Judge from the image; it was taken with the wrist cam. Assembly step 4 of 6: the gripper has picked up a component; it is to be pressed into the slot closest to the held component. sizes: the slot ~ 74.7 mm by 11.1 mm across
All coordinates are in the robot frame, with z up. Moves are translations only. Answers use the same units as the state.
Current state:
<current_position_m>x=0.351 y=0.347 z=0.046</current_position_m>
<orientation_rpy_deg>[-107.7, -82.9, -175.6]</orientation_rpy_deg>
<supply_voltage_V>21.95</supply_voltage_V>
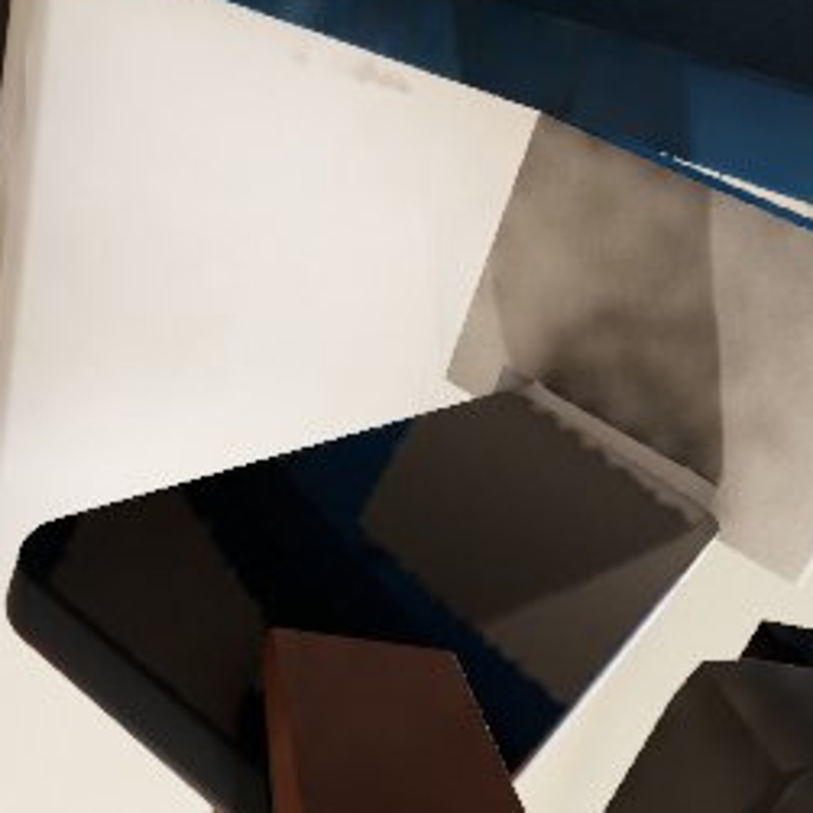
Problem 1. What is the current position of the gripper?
x=0.351 y=0.347 z=0.046
